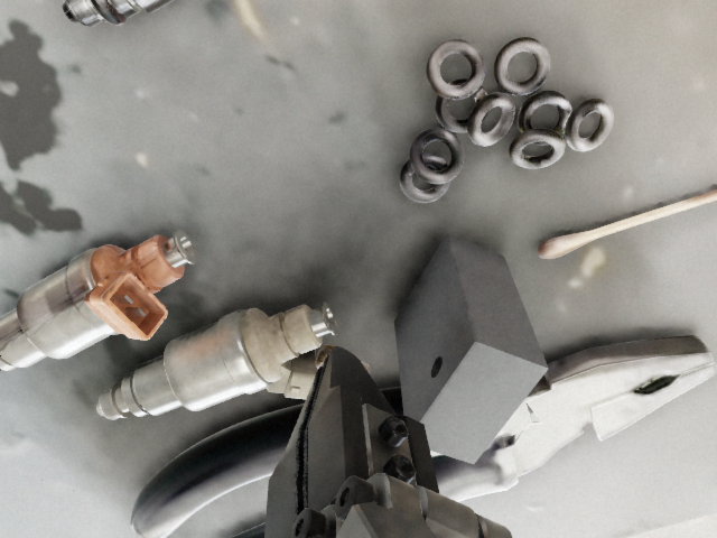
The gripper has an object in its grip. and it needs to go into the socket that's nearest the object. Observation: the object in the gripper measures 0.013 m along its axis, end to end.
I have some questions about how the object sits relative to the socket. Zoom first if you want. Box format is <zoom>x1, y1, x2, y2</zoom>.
<zoom>290, 310, 470, 490</zoom>
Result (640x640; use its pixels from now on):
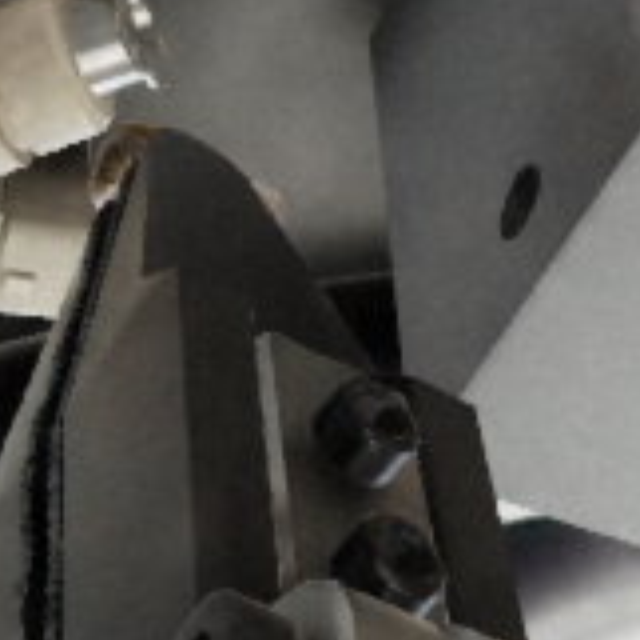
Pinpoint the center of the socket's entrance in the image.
(519, 201)
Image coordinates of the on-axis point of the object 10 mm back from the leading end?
(153, 178)
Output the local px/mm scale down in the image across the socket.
14.4
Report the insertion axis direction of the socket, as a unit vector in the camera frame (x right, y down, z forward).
[0.91, 0.35, 0.23]
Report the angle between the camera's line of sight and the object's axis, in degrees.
62
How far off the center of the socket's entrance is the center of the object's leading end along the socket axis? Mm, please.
14.8 mm
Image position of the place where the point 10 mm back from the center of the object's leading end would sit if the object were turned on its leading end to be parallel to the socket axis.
(144, 176)
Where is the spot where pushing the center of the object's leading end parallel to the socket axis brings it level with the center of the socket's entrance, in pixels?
(459, 286)
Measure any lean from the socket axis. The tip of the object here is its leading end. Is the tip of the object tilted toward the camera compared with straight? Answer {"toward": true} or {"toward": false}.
{"toward": false}
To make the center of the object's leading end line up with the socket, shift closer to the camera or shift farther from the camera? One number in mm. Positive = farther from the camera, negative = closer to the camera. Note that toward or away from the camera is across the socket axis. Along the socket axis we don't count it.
-5.8
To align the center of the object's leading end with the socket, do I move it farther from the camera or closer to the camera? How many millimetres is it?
5.8 mm closer
